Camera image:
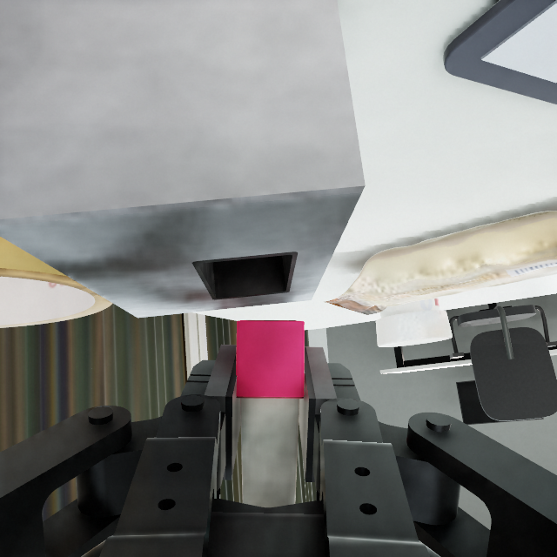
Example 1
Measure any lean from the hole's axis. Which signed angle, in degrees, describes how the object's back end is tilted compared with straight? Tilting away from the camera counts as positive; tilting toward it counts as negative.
+8.3°
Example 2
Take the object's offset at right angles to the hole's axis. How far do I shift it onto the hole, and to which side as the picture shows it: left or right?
5 mm to the left
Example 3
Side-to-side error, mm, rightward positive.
5 mm
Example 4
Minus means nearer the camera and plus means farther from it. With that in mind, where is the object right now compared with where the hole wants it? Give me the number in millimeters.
+26 mm
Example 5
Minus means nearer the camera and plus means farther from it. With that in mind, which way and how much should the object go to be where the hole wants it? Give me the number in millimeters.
-26 mm
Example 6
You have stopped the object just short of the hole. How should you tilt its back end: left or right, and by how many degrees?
Right, 6.4°
